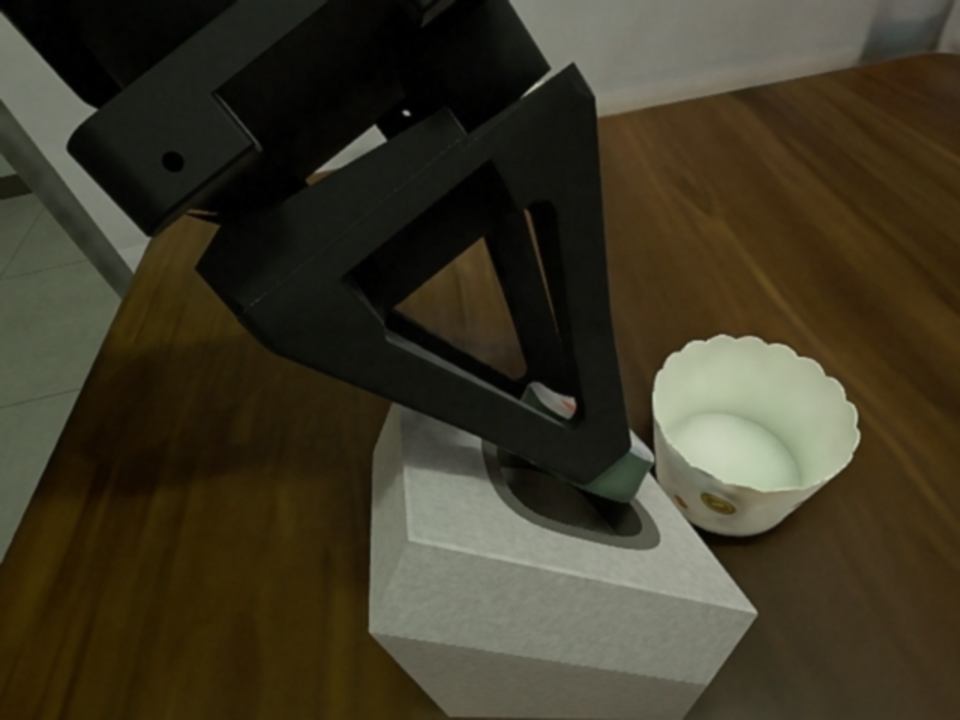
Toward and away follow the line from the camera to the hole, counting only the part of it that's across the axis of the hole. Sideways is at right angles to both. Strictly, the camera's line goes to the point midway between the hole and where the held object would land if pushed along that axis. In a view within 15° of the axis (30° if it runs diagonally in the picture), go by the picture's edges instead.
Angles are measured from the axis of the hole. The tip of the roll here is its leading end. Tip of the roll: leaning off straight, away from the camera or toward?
Toward

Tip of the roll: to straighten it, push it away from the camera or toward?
Away

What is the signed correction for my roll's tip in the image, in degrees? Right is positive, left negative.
2°

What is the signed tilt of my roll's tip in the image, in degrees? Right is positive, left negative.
-2°

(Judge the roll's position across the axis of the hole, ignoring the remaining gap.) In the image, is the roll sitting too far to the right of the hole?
No

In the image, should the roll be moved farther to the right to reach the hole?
Yes

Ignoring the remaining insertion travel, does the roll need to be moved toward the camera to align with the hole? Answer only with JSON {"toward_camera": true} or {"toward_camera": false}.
{"toward_camera": true}

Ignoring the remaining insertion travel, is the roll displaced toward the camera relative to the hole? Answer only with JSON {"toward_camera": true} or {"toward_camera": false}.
{"toward_camera": false}

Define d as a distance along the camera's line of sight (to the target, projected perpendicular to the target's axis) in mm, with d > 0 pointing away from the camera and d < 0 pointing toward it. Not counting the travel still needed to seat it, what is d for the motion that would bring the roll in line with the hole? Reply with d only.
-3.2
